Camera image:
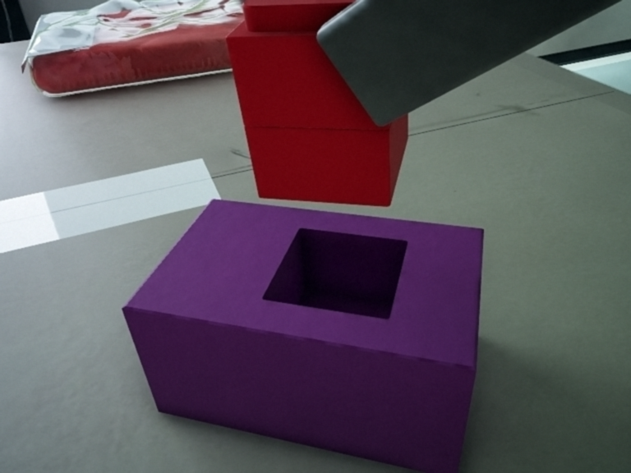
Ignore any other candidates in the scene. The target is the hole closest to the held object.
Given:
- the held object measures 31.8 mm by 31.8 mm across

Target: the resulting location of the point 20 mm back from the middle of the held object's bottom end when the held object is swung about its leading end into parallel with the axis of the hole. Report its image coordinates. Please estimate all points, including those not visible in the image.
[334, 90]
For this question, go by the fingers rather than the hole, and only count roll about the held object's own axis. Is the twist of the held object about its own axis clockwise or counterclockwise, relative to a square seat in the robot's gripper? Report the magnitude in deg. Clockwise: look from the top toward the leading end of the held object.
1° clockwise
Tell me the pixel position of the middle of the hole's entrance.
[339, 268]
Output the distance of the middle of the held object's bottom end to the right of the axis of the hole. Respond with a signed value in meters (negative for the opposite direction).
0.0004
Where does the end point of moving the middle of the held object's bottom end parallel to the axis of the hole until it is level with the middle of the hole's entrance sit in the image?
[340, 268]
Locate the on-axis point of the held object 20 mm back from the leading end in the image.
[330, 92]
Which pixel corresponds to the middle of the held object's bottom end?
[337, 166]
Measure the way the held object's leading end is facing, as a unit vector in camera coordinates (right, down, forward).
[0.10, 0.77, 0.62]
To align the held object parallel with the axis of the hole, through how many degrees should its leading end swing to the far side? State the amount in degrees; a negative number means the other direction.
-3
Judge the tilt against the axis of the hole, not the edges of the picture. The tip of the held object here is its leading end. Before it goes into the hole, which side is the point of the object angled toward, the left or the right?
It's angled toward the right.
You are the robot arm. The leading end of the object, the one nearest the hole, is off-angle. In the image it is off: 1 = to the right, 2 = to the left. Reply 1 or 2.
1
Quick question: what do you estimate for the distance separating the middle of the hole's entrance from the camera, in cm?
15.5 cm
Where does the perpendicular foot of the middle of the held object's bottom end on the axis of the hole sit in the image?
[335, 166]
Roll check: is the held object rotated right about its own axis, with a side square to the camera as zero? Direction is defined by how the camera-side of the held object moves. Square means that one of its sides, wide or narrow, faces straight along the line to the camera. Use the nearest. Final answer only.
no
